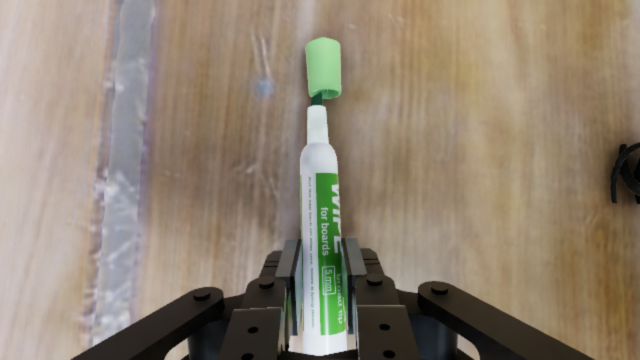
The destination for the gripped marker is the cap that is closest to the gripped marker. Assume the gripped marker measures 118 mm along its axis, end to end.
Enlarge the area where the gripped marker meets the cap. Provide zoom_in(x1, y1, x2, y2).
zoom_in(250, 20, 400, 170)
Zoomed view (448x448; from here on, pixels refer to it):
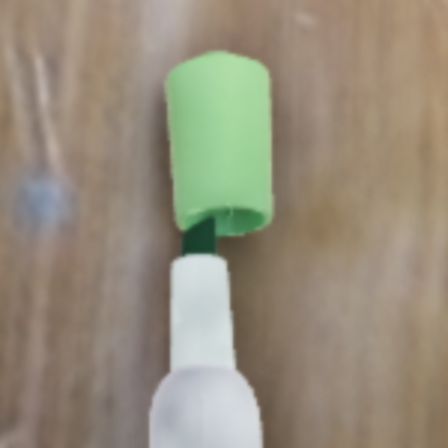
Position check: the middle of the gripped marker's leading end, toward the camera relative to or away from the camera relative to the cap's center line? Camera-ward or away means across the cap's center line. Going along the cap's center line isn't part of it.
toward
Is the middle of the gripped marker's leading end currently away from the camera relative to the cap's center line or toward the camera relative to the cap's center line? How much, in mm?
15.7 mm toward
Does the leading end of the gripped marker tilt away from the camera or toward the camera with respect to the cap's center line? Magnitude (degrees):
0 degrees
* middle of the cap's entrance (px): [224, 221]
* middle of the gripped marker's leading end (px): [203, 217]
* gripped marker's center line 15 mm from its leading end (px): [207, 317]
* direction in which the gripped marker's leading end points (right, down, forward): [-0.03, -0.99, 0.10]
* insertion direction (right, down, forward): [-0.05, -0.99, 0.10]
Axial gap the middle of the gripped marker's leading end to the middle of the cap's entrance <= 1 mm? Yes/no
no
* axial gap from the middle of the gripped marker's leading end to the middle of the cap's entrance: 4.4 mm
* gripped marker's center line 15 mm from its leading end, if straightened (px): [208, 317]
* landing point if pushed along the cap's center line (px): [202, 187]
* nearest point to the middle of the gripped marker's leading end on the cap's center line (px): [225, 248]
